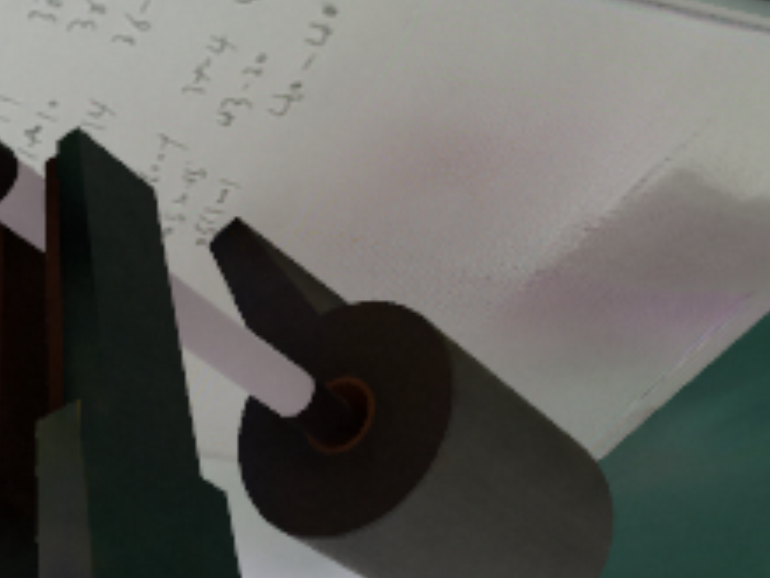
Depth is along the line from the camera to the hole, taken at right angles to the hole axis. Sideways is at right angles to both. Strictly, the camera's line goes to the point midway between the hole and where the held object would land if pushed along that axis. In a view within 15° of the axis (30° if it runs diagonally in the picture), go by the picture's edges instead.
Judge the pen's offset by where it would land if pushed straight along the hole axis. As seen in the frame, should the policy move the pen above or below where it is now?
Above
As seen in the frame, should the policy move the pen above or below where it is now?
Above
